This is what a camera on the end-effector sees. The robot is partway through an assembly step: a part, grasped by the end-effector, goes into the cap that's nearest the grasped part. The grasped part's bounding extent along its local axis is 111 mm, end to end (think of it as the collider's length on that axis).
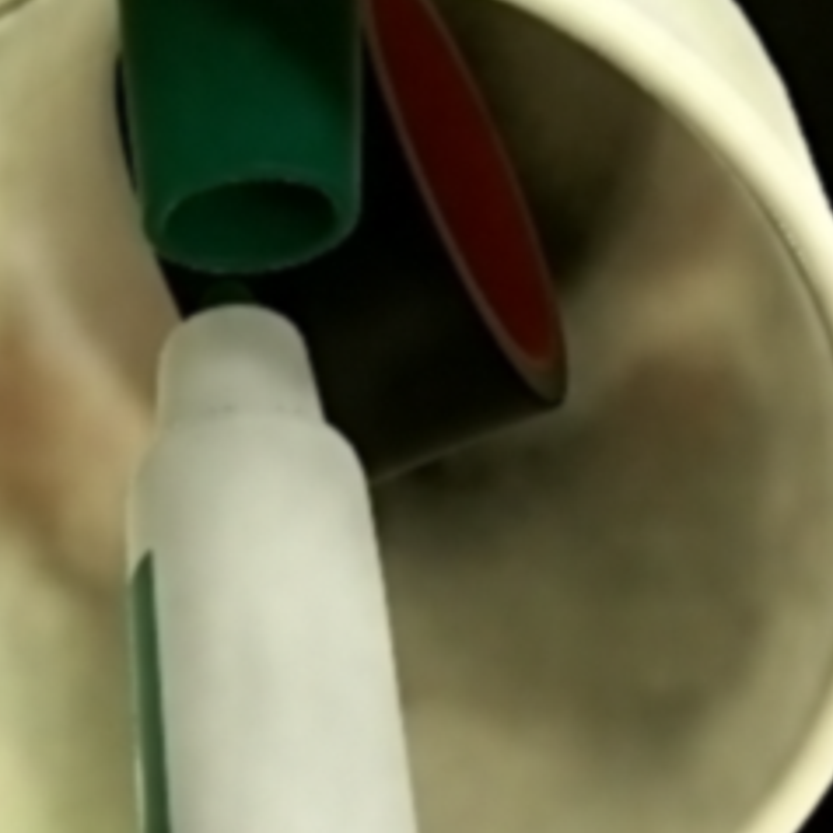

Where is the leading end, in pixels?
(226, 293)
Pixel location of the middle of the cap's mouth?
(250, 224)
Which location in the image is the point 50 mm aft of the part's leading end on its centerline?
(274, 799)
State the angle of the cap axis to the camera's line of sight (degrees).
61 degrees
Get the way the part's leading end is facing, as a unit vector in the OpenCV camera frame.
[0.04, -0.76, 0.64]
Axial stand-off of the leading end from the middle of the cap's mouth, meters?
0.0038 m
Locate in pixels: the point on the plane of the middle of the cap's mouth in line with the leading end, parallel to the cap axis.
(225, 249)
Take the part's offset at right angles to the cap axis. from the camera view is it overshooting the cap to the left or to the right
to the left
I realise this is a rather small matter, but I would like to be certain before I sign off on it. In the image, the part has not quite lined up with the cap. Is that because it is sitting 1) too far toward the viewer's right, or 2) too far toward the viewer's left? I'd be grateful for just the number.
2
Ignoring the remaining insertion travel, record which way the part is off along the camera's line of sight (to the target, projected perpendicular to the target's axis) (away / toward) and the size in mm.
Away, 3.9 mm
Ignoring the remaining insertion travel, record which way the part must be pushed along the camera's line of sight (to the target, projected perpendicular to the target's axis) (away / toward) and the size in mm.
Toward, 3.9 mm
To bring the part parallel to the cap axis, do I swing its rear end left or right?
Left
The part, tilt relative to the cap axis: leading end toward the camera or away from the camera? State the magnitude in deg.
Away, 19 degrees
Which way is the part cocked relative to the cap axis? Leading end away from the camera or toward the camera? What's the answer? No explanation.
Away
